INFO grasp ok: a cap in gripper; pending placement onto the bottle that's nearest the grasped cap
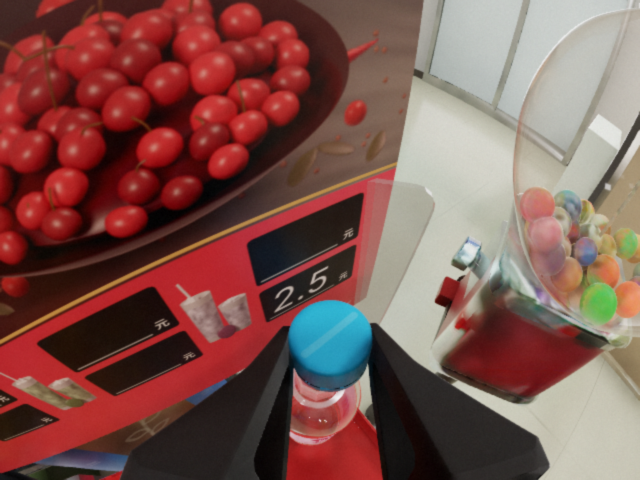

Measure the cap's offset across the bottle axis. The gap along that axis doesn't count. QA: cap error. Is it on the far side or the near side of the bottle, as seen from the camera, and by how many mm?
Near side, 2 mm
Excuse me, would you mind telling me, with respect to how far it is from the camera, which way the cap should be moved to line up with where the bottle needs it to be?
Farther from the camera
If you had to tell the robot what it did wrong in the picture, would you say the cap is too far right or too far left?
I'd say it's too far right.
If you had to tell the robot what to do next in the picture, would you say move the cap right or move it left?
I'd say move it left.
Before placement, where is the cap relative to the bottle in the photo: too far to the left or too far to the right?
It's too far to the right.
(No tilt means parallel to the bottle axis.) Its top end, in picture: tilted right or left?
left
